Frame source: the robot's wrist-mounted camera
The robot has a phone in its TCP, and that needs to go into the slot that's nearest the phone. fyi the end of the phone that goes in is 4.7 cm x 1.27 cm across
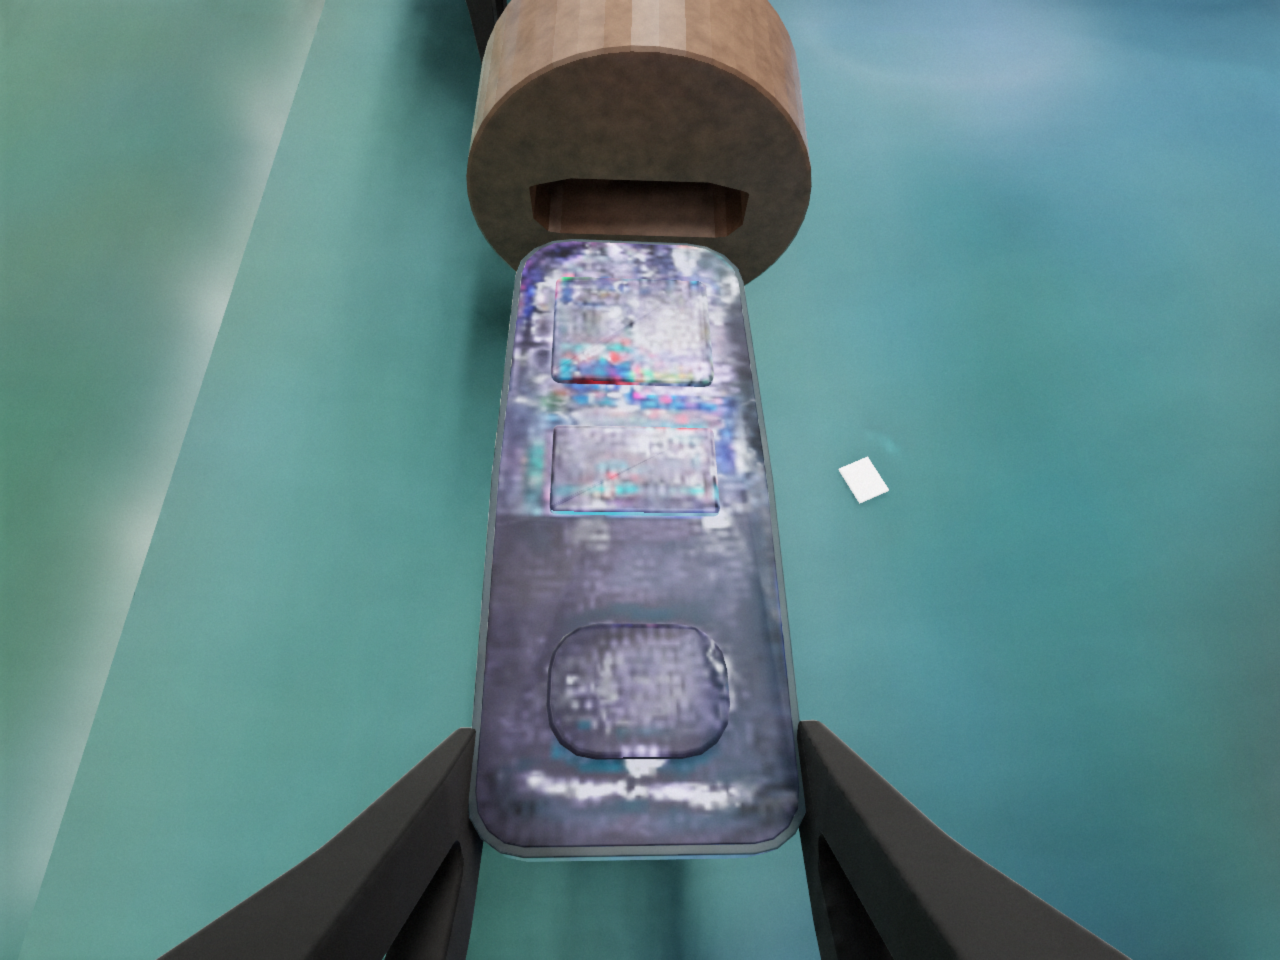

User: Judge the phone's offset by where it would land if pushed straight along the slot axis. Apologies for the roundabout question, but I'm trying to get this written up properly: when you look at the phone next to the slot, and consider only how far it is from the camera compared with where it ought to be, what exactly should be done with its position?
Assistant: Move it farther from the camera
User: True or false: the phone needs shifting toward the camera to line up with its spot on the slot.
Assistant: False
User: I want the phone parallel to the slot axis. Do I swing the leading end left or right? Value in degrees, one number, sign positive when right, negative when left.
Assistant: 1
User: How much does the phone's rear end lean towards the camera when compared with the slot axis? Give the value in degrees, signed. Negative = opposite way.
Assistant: 6
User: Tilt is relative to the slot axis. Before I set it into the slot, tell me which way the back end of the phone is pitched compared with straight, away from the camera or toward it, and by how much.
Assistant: Toward the camera by 6°
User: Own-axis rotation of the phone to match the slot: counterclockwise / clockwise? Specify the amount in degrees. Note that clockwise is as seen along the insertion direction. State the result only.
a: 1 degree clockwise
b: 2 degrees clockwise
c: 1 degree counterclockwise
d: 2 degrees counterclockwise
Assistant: d
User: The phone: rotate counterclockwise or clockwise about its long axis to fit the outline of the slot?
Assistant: counterclockwise
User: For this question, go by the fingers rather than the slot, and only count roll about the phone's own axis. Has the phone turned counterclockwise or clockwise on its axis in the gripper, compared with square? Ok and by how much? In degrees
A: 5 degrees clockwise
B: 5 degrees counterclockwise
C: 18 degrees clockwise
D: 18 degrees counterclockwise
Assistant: A
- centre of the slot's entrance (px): (638, 209)
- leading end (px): (629, 255)
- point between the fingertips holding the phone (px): (639, 758)
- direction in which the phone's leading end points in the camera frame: [-0.02, -0.86, 0.51]
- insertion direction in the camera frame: [0.01, -0.91, 0.42]
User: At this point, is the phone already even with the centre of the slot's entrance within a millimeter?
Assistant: no
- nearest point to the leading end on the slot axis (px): (637, 287)
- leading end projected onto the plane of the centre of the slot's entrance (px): (630, 174)
